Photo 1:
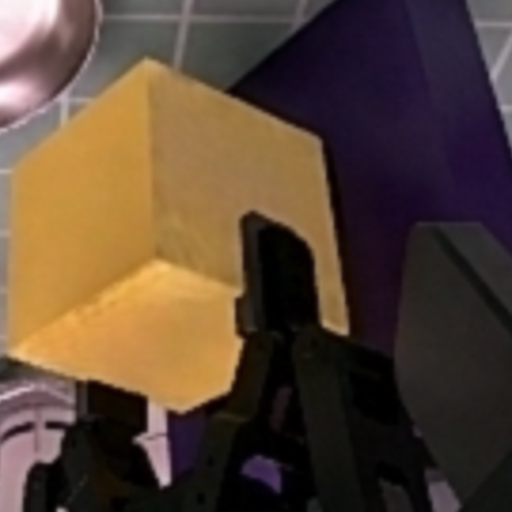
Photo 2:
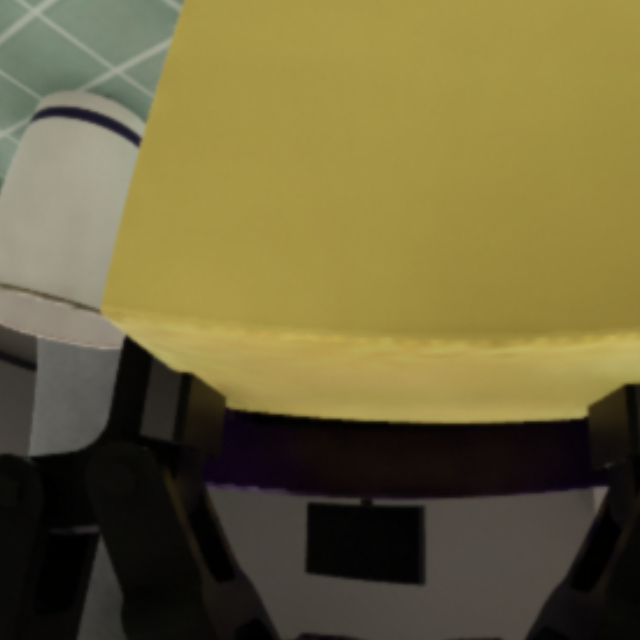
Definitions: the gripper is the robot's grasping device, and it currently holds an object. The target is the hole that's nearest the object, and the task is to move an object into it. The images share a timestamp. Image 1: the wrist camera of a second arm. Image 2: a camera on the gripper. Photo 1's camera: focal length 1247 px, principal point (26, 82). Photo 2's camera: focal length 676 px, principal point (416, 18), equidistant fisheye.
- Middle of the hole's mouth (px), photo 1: (268, 287)
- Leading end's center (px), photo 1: (251, 277)
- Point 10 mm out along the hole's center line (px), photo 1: (244, 279)
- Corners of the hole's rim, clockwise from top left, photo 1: (189, 246), (330, 144), (367, 339), (207, 429)
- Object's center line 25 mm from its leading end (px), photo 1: (191, 252)
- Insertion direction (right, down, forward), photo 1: [0.85, 0.33, 0.41]
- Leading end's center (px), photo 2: (409, 268)
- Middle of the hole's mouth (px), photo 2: (398, 280)
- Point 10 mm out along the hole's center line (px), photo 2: (395, 265)
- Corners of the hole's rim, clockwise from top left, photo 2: (258, 152), (542, 145), (571, 420), (228, 421)
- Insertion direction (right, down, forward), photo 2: [0.04, 0.66, 0.75]
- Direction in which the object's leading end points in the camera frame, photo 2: [-0.03, 0.66, 0.75]
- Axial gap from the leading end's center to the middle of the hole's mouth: 10 mm
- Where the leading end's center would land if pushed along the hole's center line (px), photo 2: (411, 282)
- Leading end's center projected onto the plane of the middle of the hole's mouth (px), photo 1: (275, 285)
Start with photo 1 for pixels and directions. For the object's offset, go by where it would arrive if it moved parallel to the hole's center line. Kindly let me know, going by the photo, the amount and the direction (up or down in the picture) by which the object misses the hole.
Up, 2 mm
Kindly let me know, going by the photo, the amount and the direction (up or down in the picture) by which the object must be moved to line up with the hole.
Down, 2 mm
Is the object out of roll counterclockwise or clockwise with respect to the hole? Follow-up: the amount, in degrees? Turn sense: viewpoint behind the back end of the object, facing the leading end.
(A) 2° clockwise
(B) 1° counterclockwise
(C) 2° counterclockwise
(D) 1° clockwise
A
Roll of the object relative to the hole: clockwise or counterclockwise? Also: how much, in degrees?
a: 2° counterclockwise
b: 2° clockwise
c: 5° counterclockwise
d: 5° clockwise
b
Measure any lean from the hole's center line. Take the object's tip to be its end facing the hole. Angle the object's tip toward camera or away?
toward
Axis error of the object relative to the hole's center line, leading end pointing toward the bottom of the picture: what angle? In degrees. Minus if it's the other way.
3
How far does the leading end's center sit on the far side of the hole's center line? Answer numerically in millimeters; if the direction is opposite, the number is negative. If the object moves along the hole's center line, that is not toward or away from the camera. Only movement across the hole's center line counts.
-3
